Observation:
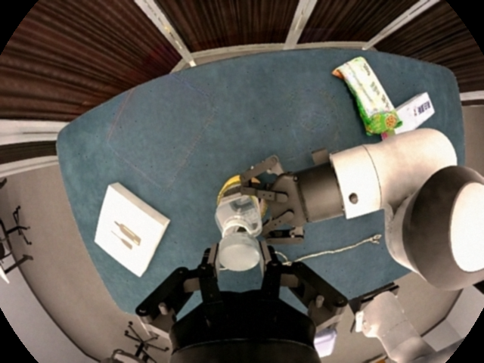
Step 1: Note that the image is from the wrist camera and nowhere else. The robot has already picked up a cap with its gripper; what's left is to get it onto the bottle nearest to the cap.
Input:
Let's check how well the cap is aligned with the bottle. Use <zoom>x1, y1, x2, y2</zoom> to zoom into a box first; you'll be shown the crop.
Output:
<zoom>180, 180, 280, 280</zoom>
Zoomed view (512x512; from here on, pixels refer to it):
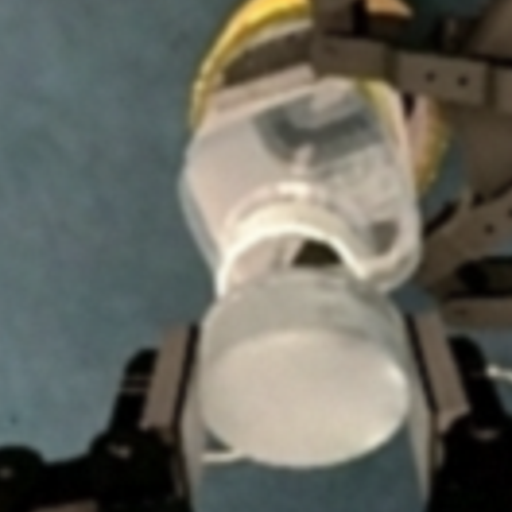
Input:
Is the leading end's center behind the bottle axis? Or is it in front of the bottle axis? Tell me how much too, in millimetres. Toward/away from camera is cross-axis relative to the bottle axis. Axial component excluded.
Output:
In front, 6 mm
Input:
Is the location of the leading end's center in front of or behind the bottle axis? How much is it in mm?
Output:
In front, 6 mm
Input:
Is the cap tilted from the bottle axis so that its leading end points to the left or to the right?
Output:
Left
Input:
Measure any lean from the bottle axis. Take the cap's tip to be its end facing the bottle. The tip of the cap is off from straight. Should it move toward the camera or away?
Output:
away
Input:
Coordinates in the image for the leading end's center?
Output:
[302, 340]
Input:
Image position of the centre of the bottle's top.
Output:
[291, 292]
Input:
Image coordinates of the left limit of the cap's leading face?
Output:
[201, 334]
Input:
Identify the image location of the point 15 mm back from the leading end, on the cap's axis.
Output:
[305, 395]
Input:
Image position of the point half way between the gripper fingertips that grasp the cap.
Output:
[304, 373]
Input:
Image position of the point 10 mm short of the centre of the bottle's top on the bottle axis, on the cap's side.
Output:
[288, 313]
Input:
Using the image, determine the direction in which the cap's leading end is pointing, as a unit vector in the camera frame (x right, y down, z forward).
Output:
[-0.05, -0.44, 0.90]
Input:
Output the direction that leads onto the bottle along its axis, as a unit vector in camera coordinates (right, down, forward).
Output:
[0.04, -0.20, 0.98]
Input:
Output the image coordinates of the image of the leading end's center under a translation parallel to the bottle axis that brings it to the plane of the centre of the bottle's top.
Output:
[310, 270]
